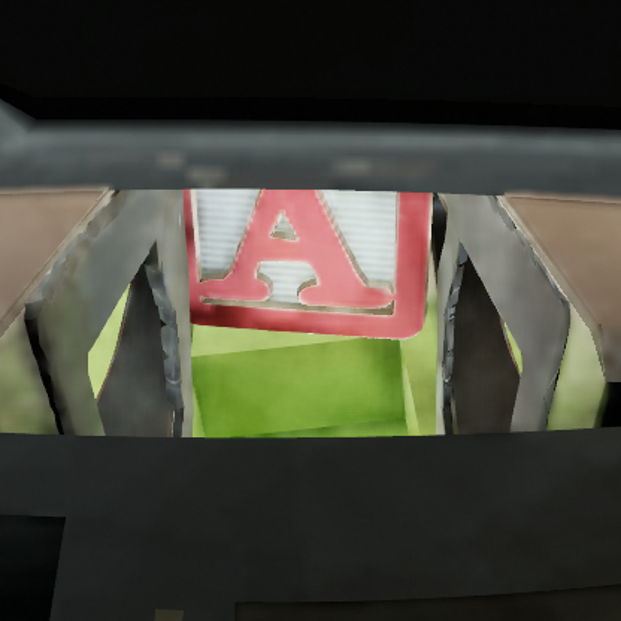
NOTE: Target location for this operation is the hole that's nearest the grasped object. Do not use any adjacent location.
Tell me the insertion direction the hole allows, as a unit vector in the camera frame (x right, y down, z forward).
[0.08, 0.87, 0.49]

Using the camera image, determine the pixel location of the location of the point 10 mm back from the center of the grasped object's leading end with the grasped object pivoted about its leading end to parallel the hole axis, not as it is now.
(306, 199)

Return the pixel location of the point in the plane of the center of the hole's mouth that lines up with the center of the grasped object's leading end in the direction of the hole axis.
(333, 405)

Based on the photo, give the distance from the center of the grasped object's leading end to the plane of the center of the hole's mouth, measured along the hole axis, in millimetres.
23.9 mm

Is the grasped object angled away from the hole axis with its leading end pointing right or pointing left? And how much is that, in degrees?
left, 5 deg

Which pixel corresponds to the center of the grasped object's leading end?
(315, 267)

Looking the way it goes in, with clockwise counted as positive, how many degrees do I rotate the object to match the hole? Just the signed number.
-10

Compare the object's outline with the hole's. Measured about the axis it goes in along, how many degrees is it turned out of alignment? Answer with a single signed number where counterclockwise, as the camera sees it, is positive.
-10 degrees

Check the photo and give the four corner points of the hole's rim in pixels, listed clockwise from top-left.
(186, 357), (399, 333), (431, 489), (169, 516)

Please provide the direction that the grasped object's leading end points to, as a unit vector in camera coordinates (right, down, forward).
[-0.01, 0.87, 0.49]

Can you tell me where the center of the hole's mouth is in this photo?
(295, 417)

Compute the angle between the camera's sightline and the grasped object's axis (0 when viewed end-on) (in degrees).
58 deg

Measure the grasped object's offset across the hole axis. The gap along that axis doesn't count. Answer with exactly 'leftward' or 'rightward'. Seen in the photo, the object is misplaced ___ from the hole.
rightward

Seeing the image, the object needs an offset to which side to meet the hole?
The left

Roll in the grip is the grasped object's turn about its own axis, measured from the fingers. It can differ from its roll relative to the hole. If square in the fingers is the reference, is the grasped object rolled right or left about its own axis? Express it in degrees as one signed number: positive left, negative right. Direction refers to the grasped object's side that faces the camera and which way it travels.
+8

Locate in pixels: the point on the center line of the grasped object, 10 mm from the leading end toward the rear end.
(314, 199)

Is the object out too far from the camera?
Yes

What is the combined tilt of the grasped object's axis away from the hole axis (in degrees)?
5 deg
